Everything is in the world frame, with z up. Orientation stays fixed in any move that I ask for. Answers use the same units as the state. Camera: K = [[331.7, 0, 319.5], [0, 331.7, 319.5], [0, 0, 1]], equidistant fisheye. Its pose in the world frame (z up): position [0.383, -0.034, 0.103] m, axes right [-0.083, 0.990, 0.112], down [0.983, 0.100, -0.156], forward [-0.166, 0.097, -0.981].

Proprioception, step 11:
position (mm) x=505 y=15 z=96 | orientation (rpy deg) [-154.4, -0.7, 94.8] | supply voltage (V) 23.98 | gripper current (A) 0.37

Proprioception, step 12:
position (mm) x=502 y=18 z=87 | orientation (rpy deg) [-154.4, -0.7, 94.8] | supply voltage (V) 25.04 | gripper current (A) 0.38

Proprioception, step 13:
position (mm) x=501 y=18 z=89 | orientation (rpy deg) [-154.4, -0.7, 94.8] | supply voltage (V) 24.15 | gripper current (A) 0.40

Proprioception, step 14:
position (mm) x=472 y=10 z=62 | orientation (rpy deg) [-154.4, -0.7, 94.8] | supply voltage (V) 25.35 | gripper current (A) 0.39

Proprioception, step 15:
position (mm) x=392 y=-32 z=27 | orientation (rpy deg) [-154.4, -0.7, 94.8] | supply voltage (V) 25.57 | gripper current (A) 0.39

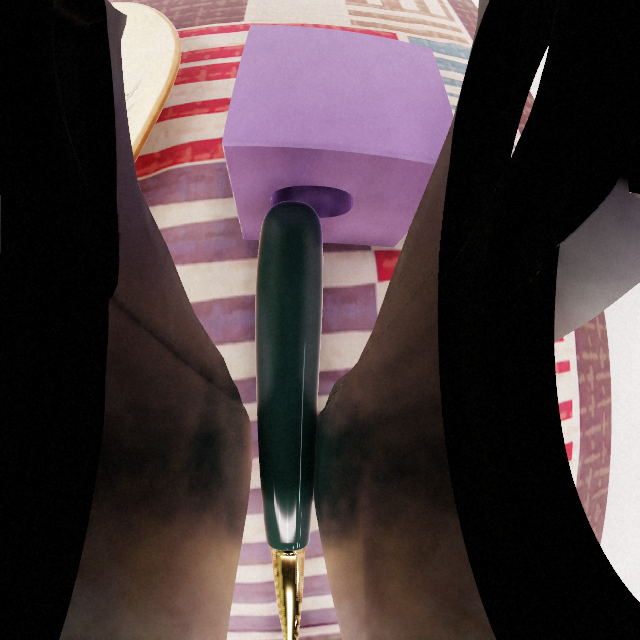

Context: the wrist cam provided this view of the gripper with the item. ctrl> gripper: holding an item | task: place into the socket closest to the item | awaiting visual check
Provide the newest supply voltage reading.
25.57 V
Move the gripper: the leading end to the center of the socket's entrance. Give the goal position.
x=391 y=-27 z=28
